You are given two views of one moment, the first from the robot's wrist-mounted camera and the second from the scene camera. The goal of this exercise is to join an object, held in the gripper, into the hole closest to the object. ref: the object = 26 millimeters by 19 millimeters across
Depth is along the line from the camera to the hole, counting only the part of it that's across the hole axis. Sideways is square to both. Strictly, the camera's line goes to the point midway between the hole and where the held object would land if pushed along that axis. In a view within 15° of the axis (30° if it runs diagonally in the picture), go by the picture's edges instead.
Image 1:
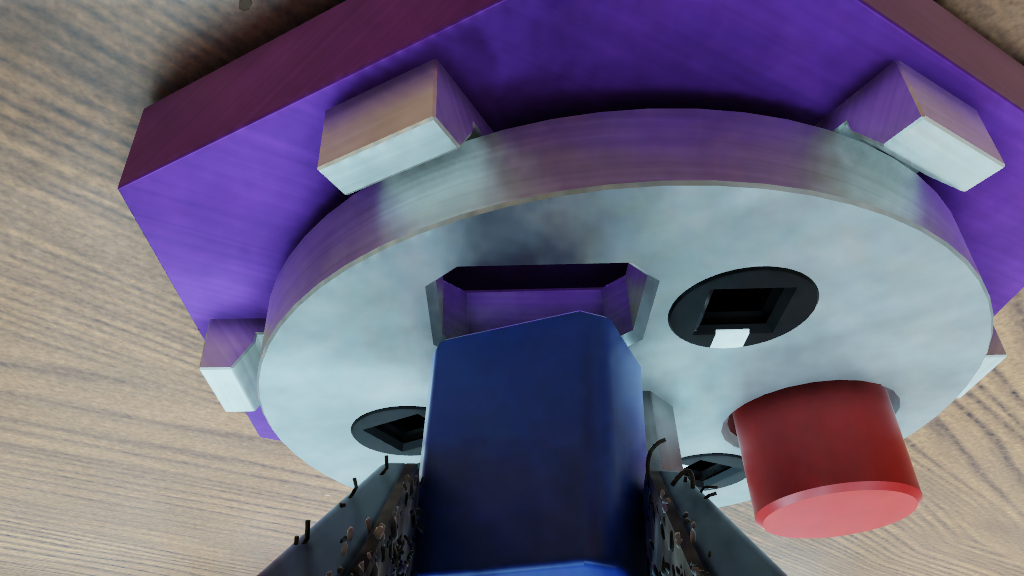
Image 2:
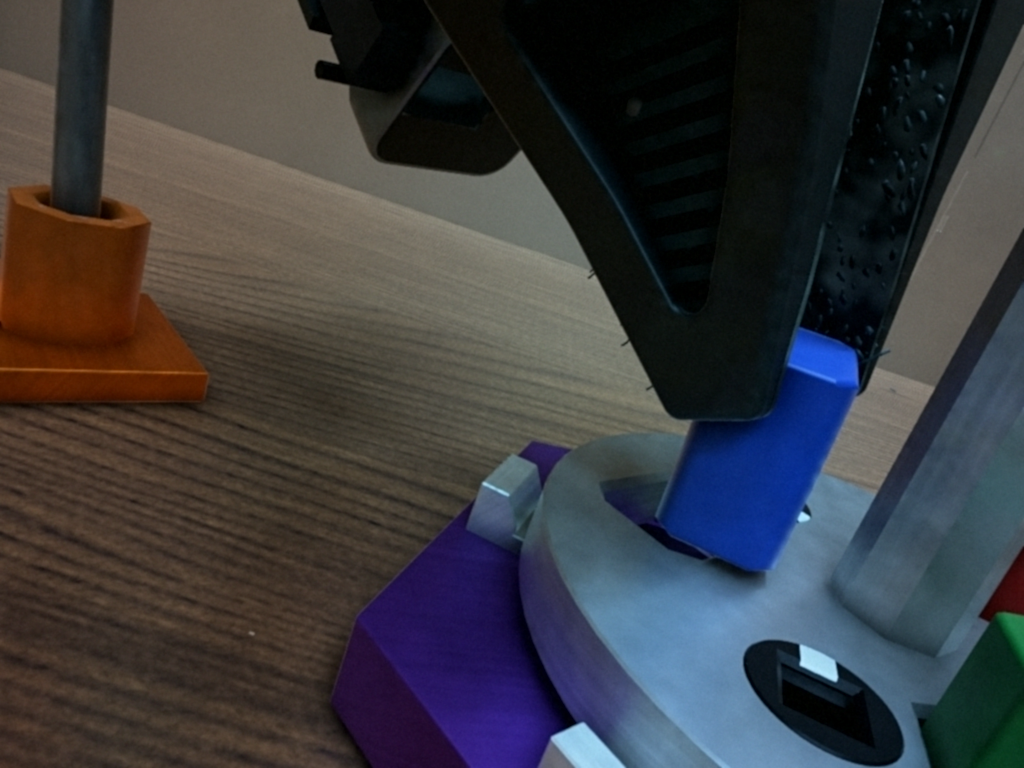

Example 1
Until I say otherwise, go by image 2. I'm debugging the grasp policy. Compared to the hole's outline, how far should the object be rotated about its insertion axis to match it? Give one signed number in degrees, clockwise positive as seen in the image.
25°
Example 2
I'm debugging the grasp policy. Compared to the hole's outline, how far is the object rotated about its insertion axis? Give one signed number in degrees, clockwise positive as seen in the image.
-25°
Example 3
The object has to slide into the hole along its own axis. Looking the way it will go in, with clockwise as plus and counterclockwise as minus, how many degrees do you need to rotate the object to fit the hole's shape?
+25°
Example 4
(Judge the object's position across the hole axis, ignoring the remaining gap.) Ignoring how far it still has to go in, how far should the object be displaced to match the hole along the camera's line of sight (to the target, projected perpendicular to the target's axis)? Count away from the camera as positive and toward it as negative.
+3 mm
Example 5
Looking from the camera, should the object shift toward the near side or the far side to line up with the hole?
Far side
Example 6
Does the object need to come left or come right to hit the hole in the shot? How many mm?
Left, 6 mm
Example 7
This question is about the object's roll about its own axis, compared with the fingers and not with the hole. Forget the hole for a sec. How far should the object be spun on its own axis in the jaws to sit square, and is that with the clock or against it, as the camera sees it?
24 degrees with the clock
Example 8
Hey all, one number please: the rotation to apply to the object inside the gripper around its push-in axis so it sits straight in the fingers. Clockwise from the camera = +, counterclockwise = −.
24°
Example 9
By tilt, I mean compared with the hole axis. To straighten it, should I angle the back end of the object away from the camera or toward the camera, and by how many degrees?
Away from the camera, 3 degrees
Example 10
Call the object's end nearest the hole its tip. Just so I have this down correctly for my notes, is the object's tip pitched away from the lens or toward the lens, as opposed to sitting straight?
Away
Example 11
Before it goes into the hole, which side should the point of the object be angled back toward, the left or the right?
It should be angled back toward the left.
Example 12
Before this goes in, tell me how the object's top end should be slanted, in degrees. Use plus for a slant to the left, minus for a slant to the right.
-2°
